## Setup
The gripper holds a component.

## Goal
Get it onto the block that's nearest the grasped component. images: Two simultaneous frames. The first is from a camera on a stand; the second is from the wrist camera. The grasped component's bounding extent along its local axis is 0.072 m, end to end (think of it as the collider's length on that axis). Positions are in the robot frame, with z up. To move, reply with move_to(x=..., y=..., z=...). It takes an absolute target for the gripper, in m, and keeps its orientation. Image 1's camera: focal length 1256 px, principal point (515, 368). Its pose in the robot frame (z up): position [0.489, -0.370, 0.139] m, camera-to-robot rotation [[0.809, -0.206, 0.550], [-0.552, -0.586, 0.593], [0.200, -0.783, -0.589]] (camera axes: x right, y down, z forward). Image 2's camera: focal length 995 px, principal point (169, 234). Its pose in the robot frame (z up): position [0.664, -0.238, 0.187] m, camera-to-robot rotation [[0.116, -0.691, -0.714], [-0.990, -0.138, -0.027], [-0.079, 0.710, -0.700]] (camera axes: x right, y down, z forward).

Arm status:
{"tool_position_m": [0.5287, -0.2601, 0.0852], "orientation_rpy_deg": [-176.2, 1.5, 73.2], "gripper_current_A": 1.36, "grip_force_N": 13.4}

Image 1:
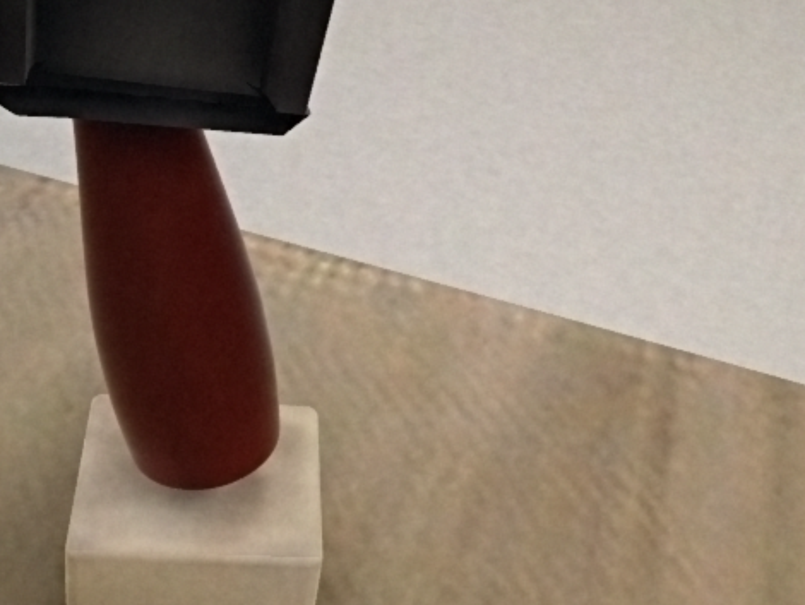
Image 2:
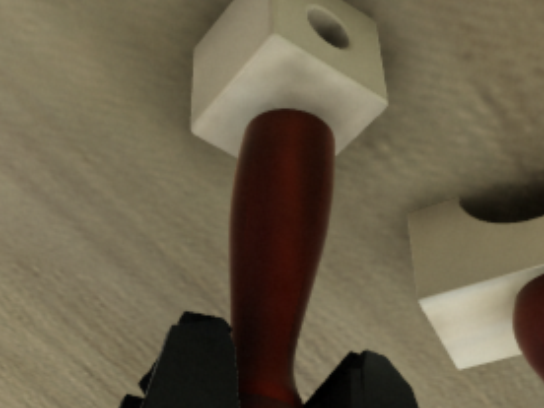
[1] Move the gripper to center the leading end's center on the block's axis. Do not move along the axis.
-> move_to(x=0.5286, y=-0.2597, z=0.0852)
